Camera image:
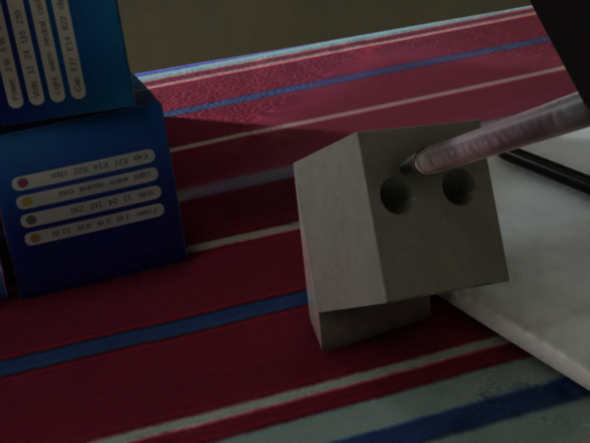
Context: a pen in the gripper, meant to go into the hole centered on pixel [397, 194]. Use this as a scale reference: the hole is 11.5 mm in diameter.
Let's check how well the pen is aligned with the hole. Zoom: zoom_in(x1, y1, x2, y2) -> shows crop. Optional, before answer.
zoom_in(340, 90, 480, 230)
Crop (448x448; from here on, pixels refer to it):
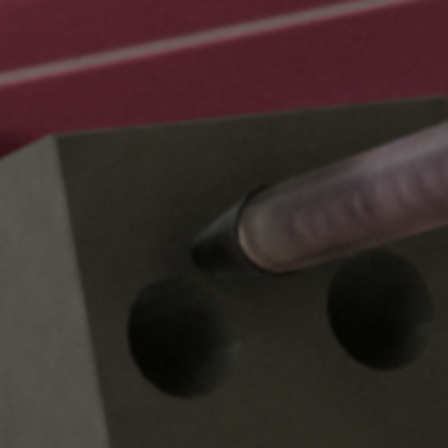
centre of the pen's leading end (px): (207, 253)
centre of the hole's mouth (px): (184, 335)
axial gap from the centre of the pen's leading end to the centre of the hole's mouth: 1.0 mm
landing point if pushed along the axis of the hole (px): (201, 255)
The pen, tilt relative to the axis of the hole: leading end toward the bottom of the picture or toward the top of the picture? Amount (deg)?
up, 1°
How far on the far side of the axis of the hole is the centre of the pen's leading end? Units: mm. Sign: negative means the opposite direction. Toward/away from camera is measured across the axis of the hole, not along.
4.5
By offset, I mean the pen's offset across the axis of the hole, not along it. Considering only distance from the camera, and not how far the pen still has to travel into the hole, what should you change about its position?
Move it closer to the camera
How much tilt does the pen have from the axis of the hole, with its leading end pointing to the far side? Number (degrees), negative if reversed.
9
